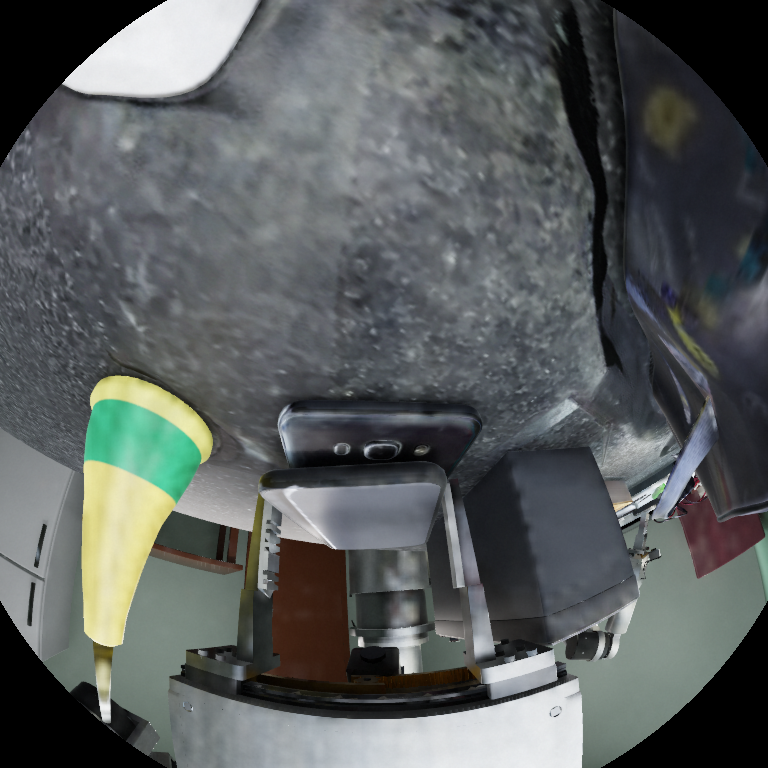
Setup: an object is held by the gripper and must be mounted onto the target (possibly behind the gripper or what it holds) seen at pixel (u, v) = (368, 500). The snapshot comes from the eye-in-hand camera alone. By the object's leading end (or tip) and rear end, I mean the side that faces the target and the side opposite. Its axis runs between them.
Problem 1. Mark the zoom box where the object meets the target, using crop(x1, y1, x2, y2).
crop(200, 280, 550, 630)
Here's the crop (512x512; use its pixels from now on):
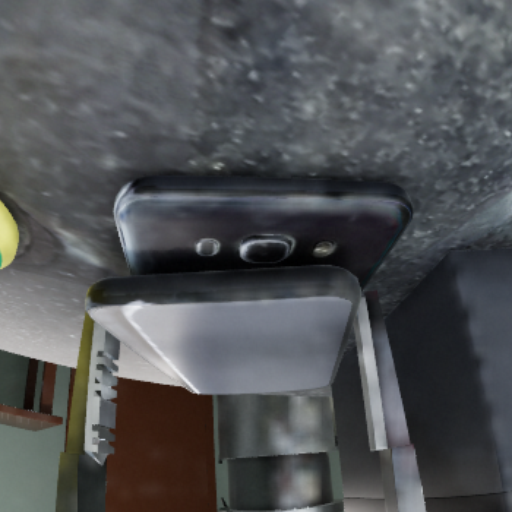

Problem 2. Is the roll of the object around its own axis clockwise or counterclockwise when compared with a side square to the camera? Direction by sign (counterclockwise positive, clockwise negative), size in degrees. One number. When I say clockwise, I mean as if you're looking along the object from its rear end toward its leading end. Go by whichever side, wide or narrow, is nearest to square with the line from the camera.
6

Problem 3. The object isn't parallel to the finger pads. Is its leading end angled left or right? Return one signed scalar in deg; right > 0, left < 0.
0

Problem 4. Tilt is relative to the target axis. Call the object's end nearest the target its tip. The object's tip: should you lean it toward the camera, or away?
away

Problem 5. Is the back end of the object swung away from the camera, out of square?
Yes

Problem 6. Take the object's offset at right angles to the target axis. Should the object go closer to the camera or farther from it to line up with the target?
Closer

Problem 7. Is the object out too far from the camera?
Yes

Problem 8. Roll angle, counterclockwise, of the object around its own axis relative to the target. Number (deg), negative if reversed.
12

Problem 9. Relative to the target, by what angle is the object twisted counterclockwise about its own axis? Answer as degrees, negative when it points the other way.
12

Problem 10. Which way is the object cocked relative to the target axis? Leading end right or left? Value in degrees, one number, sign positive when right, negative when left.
1

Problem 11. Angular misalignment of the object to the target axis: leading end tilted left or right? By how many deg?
Right, 1°

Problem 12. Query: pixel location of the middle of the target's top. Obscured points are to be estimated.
(246, 323)

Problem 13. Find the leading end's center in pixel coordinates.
(245, 343)

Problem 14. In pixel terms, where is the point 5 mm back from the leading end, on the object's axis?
(245, 355)

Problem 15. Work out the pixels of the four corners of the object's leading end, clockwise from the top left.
(78, 271), (356, 254), (328, 371), (196, 379)

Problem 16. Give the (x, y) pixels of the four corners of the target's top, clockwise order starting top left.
(115, 204), (419, 209), (302, 368), (163, 369)

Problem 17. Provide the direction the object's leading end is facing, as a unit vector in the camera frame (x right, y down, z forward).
[-0.05, -0.77, 0.64]

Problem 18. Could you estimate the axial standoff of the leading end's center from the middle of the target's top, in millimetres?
4 mm

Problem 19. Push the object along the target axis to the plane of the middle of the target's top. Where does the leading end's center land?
(245, 333)

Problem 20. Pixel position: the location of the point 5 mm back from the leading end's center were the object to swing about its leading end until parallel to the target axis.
(246, 355)
